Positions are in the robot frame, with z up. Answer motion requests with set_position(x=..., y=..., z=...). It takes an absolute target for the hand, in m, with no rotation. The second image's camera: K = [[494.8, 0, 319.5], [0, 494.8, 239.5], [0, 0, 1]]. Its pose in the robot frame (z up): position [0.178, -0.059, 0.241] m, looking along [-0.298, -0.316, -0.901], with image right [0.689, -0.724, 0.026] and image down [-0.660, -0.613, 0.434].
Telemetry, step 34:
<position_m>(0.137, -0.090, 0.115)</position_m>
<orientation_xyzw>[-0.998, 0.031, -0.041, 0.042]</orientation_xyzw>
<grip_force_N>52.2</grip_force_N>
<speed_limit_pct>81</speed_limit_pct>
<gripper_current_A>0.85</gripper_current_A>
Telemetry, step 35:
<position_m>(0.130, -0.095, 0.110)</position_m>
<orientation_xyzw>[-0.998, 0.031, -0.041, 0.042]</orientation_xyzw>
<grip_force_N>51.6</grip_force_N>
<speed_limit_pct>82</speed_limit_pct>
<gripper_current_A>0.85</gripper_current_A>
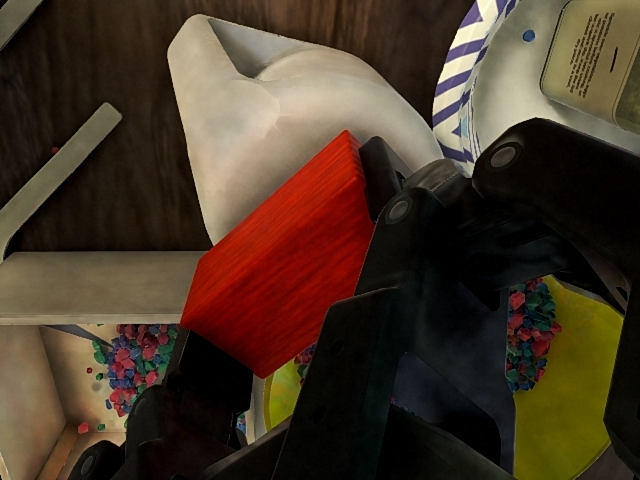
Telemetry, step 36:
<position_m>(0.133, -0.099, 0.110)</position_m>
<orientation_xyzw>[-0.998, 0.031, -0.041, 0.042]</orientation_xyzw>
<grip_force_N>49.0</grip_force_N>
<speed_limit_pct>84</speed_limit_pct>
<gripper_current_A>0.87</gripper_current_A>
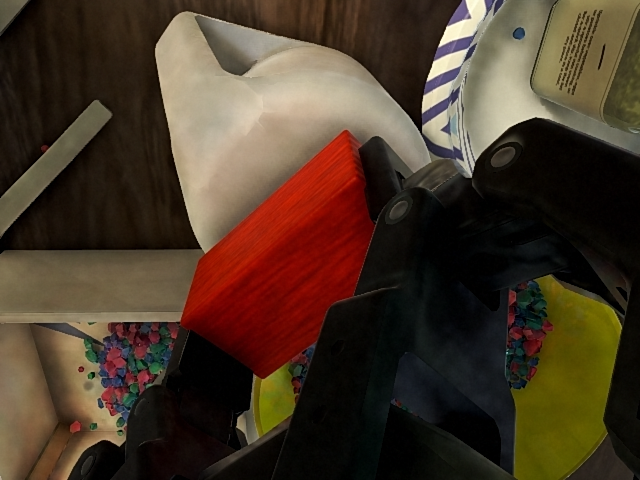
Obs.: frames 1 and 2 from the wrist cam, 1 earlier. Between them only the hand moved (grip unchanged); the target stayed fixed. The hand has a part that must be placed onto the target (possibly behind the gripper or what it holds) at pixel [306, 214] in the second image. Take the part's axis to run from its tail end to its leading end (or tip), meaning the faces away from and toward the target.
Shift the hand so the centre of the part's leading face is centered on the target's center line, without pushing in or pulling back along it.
set_position(x=0.136, y=-0.098, z=0.110)

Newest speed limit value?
84%

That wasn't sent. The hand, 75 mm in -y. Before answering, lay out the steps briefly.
Now at (0.133, -0.099, 0.110)
Move by (0.000, -0.075, 0.000)
x: 0.133 + 0.000 = 0.133
y: -0.099 - 0.075 = -0.174
z: 0.110 + 0.000 = 0.110
So: set_position(x=0.133, y=-0.174, z=0.110)
